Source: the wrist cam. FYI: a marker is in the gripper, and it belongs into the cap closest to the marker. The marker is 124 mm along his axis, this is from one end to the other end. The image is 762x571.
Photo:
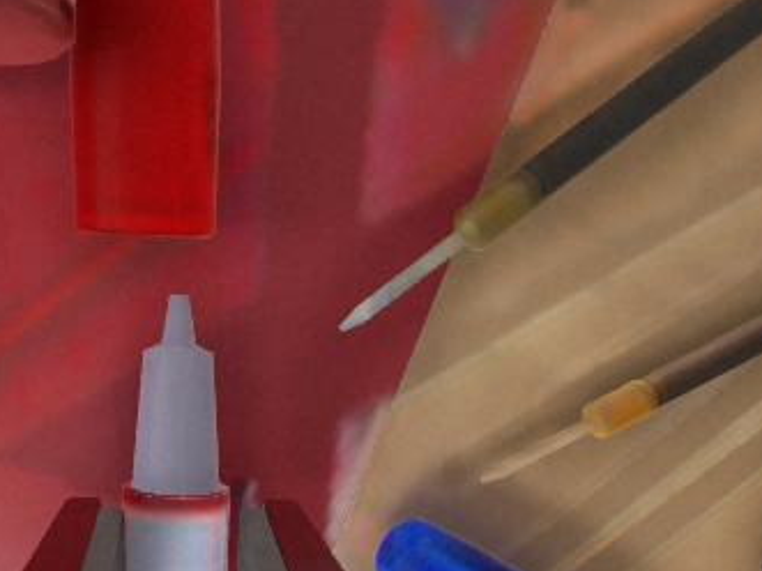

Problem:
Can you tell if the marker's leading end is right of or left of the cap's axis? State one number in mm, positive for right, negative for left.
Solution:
4
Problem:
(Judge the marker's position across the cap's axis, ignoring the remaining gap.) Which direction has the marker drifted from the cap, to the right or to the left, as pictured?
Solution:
It has drifted to the right.
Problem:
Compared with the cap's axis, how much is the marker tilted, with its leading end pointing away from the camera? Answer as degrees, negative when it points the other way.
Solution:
9
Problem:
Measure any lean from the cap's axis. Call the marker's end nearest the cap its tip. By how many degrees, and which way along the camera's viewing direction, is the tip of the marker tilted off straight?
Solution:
9° away from the camera
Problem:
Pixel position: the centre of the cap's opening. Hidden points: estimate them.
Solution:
(145, 234)
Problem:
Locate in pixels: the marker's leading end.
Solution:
(179, 295)
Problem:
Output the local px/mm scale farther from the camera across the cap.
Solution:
0.2
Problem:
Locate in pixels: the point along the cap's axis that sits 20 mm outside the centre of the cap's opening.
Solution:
(143, 405)
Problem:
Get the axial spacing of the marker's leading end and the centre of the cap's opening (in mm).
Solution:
7 mm
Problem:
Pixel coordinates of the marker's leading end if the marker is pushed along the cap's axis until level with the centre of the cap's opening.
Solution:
(181, 236)
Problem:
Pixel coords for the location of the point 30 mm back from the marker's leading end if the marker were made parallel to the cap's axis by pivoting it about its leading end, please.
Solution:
(172, 515)
